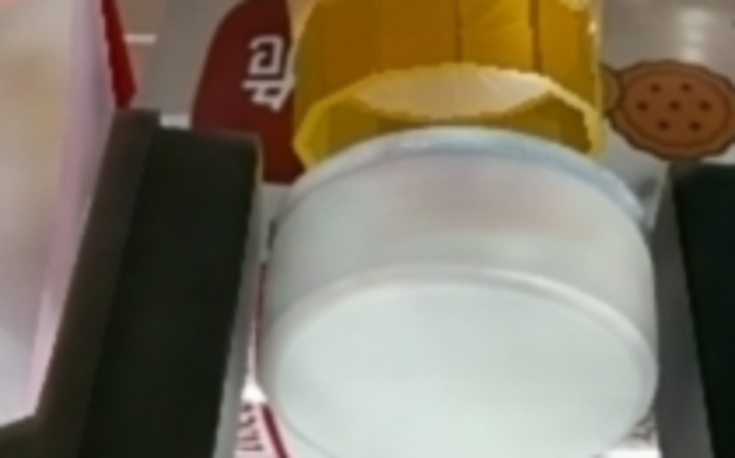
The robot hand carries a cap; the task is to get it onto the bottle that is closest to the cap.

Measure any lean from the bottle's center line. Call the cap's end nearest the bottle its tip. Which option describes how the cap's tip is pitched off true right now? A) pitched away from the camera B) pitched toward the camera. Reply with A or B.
A
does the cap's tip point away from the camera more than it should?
yes
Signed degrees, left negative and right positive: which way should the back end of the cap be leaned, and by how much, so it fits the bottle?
+2°
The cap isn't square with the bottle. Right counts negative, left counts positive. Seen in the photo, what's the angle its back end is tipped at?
2°
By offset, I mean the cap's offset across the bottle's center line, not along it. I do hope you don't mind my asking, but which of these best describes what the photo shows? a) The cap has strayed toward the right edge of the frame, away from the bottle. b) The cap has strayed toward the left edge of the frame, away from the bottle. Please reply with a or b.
a
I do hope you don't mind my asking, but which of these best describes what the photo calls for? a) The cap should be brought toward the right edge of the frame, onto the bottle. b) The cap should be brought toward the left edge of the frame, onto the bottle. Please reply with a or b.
b
